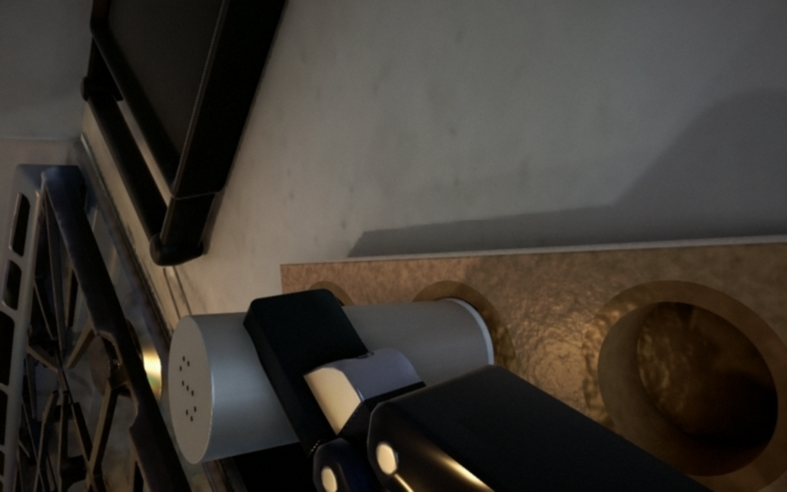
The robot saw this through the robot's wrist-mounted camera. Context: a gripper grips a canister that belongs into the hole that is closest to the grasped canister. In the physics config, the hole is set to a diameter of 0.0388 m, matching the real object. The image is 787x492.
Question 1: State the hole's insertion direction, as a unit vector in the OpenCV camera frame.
[0.74, -0.07, 0.66]
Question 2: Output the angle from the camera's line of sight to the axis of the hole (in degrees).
44.6°
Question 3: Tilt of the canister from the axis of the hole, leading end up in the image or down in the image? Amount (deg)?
down, 5.9°
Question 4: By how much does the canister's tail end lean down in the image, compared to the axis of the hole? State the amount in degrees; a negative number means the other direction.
-5.9
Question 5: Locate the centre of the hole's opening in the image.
(453, 357)
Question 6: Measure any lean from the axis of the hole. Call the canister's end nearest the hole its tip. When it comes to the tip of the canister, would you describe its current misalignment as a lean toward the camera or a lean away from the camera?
Toward
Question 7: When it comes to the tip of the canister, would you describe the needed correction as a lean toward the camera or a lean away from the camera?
Away
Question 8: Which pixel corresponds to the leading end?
(454, 352)
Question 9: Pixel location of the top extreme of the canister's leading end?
(443, 300)
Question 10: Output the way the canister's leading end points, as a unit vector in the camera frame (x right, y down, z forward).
[0.80, 0.01, 0.60]
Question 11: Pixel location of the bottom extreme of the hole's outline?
(472, 419)
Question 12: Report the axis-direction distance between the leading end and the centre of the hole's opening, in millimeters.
3.5 mm
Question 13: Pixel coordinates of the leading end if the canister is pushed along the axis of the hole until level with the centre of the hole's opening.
(462, 350)
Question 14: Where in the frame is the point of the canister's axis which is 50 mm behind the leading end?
(308, 373)
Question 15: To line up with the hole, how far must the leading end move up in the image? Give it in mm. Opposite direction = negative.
-1.4
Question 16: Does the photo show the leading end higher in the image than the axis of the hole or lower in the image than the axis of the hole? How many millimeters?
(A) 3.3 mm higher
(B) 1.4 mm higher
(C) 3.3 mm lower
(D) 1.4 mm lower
B
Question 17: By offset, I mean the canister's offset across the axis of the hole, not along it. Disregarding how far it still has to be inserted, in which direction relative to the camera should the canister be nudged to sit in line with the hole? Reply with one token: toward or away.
away
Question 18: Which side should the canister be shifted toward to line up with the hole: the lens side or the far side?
the far side
